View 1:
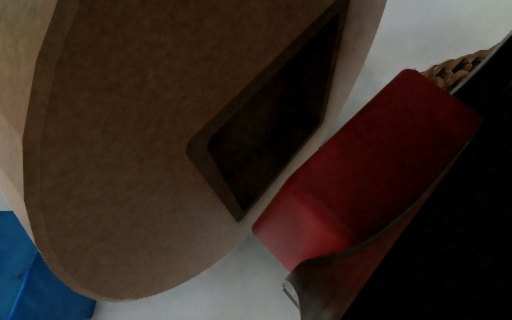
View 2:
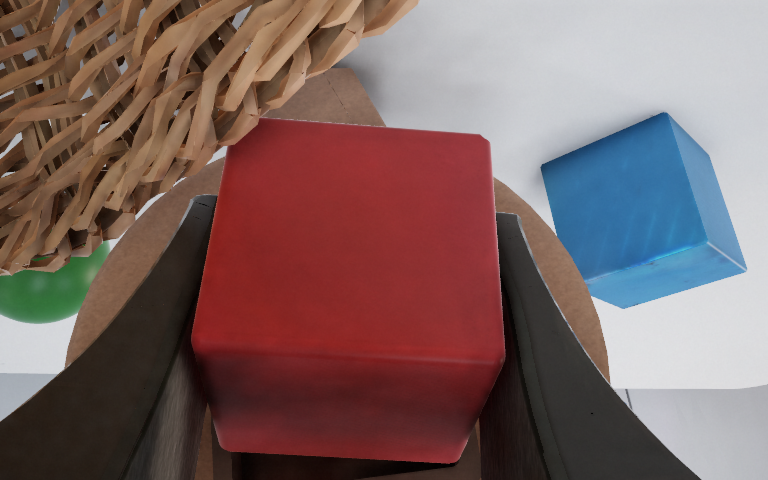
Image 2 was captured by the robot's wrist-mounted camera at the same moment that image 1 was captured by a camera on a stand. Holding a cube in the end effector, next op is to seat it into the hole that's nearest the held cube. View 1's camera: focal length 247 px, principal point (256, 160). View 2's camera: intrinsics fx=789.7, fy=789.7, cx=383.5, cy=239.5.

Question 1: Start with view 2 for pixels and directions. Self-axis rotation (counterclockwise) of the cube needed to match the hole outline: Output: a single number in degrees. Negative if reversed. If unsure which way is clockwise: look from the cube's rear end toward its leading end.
9

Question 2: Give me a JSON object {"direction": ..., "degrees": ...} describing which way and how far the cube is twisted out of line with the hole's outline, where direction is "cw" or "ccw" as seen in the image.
{"direction": "cw", "degrees": 9}

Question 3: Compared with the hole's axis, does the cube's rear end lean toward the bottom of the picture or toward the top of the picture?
up

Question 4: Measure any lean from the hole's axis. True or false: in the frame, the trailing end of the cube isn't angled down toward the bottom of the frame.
True

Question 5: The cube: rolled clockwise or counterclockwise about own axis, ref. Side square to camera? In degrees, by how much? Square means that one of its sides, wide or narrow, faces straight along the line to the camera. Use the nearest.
2° counterclockwise

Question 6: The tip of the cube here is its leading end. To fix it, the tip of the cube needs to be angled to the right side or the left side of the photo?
It needs to be angled to the right side.

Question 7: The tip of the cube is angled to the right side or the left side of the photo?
It is angled to the left side.

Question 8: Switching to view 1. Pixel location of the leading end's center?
(316, 158)

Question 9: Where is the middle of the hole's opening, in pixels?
(283, 130)

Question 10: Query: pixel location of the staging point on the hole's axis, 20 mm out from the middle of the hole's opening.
(336, 162)

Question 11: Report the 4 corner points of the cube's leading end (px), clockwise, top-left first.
(284, 179), (409, 61), (329, 150), (248, 229)

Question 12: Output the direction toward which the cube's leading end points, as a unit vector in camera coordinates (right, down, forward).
[-0.69, -0.69, 0.21]

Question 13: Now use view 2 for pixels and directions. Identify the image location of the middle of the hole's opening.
(337, 367)

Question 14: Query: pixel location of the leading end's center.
(346, 352)

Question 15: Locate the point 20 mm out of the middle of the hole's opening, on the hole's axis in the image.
(332, 345)

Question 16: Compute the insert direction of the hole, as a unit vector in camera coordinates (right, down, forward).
[-0.01, 0.38, 0.92]

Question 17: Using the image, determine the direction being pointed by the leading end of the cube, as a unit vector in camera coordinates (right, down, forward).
[-0.08, 0.57, 0.81]

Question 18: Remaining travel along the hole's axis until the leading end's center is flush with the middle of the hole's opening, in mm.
15 mm

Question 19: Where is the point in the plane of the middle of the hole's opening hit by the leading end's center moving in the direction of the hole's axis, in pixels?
(348, 367)

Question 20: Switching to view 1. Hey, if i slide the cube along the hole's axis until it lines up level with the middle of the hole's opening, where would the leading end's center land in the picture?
(278, 135)
